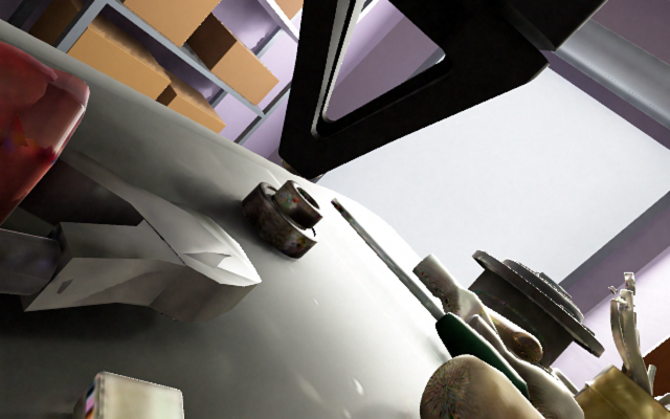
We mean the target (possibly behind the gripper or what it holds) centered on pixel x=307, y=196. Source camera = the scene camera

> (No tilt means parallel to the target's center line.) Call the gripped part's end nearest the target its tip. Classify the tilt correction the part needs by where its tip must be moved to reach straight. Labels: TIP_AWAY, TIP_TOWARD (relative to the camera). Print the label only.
TIP_TOWARD
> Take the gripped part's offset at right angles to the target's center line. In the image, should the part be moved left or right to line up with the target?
Right
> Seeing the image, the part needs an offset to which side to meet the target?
The right
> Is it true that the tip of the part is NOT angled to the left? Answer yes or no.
yes
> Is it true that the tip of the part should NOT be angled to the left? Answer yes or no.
no
